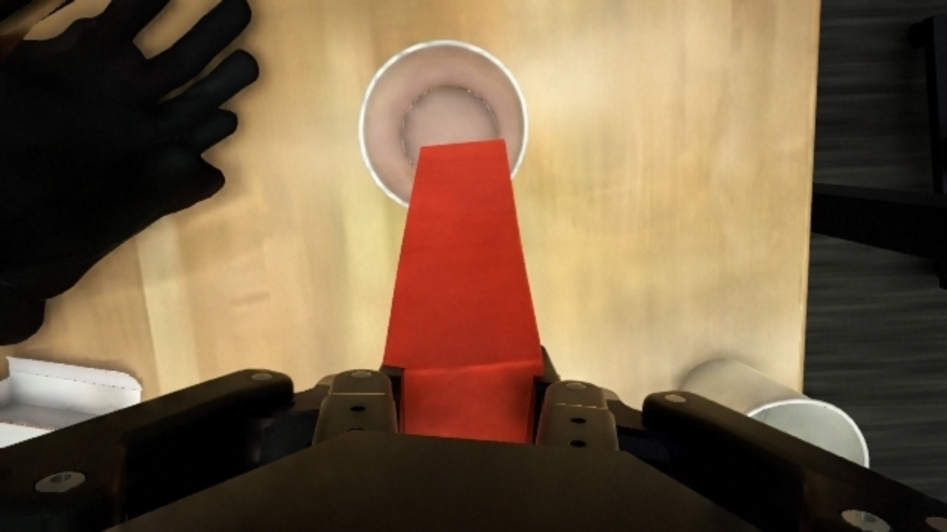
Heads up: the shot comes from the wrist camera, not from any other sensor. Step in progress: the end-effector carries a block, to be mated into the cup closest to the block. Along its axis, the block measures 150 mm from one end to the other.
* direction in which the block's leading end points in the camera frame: [-0.02, -0.51, 0.86]
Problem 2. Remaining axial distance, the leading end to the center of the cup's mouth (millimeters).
Can't tell exactly when looking along the axis: roughly 0 to 28 mm. A side view would help.
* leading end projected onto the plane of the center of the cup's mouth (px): (466,179)
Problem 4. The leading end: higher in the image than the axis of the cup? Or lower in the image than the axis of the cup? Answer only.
lower
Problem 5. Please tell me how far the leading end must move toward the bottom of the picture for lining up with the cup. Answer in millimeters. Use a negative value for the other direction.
-22
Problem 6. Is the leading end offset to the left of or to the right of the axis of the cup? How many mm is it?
10 mm right
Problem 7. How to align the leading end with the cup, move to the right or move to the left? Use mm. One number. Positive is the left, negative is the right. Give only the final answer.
10
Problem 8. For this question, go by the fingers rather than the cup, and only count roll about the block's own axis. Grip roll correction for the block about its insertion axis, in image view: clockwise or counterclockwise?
clockwise
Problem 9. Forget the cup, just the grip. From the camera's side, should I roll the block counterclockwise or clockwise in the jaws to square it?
clockwise
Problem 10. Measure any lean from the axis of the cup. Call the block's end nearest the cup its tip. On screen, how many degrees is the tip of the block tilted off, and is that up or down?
20°, up
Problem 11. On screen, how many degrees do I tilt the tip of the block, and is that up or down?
20°, down
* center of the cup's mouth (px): (443,130)
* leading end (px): (466,180)
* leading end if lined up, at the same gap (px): (442,129)
